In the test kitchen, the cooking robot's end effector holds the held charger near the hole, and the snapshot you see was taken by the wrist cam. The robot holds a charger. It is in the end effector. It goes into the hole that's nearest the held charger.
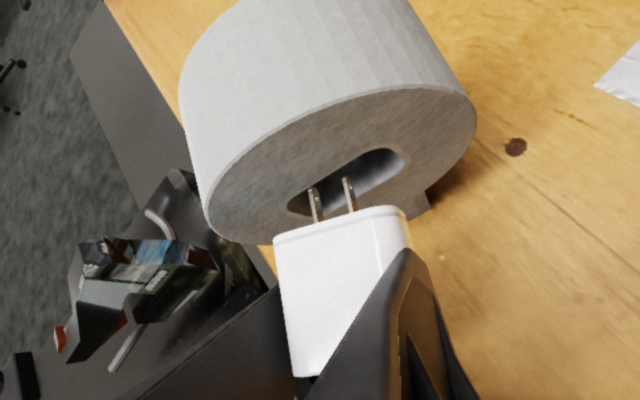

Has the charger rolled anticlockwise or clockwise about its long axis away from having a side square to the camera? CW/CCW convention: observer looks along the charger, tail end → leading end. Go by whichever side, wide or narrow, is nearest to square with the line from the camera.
Anticlockwise
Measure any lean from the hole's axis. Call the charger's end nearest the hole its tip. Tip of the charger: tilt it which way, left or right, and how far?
9.3° to the left
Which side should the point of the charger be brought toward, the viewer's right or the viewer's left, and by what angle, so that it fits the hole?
The viewer's left, 9.3°
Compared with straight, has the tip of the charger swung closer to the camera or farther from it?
closer
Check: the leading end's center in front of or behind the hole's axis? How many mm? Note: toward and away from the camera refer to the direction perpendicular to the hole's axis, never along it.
11.1 mm in front
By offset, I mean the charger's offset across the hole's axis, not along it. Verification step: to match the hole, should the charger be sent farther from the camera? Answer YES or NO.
YES
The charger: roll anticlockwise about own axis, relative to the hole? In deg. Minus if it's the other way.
-7.8
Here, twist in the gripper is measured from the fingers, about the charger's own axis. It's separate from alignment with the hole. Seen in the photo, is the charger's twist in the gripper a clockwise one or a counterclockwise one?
It's a clockwise twist.
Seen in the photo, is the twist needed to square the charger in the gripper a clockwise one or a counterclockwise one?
It's a counterclockwise twist.
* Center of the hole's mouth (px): (345,186)
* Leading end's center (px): (329,182)
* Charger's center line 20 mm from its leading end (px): (340,238)
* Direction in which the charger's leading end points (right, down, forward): [-0.18, -0.94, 0.30]
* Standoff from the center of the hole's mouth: 1.3 mm
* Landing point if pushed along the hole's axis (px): (327,178)
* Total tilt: 10.7 degrees
